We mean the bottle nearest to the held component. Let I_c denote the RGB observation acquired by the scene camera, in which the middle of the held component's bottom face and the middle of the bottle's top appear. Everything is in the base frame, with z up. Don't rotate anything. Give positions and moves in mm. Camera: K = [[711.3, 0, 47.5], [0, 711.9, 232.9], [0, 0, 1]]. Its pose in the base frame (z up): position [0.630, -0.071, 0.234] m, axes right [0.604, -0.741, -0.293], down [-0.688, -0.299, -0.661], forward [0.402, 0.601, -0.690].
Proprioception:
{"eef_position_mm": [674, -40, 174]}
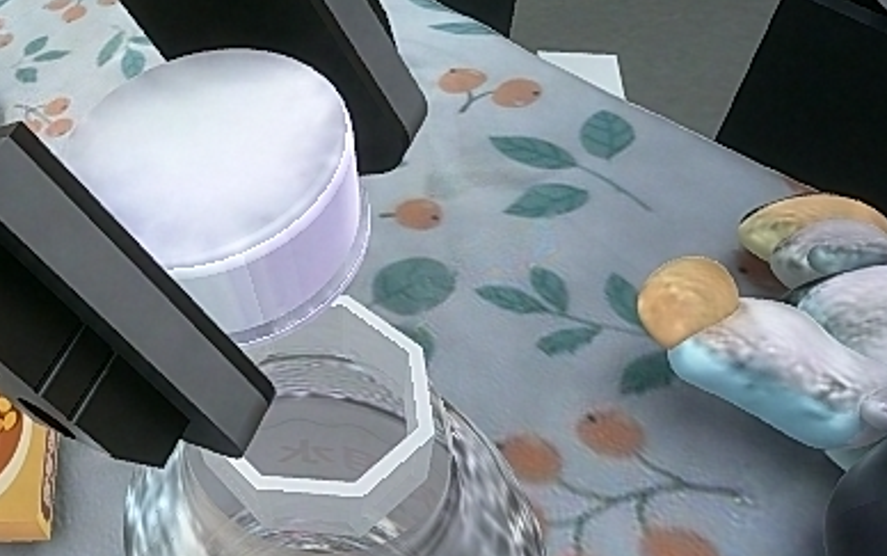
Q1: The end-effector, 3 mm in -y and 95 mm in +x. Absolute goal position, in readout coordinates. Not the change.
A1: [769, -43, 174]
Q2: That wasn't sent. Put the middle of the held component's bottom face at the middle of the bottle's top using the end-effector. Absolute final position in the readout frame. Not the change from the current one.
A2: [667, -53, 162]
